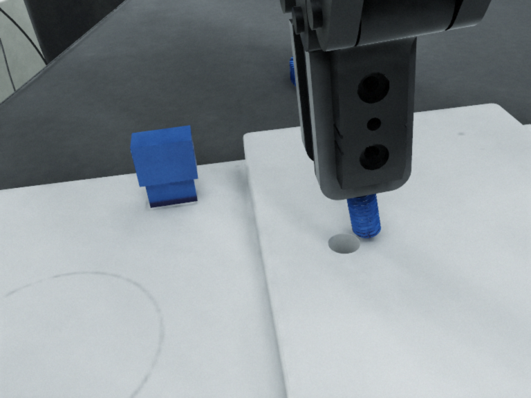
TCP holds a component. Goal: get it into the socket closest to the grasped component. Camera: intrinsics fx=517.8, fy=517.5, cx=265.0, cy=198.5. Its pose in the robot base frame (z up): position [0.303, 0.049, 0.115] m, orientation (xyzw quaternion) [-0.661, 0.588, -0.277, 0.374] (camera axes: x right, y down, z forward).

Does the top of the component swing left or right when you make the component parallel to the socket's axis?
Right
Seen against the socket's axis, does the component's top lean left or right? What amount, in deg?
Left, 9°
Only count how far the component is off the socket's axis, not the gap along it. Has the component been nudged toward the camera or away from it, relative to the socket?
Away from it
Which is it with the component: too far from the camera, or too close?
Too far from the camera, 4.7 mm.
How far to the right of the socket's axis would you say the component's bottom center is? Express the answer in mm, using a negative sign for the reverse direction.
6.2
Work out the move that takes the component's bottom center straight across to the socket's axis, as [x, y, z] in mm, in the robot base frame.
[-4.6, 6.3, 0.0]
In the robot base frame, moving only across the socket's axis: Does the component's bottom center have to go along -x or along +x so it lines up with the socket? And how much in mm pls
-x, 4.6 mm
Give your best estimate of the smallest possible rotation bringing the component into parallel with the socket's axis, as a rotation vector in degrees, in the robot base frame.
[9, 6, 0]
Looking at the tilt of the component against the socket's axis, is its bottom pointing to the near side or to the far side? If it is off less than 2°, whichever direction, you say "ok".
Far side
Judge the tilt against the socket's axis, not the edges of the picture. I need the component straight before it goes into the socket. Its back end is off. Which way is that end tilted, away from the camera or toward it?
Toward the camera.
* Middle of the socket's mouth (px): [344, 242]
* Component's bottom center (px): [366, 229]
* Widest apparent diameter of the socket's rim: 32 px
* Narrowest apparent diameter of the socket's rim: 20 px
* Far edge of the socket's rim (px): [344, 233]
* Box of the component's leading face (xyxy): [352, 219, 381, 239]
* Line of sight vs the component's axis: 46°
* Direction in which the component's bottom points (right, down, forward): [0.25, 0.75, 0.61]
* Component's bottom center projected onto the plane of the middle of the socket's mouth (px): [366, 233]
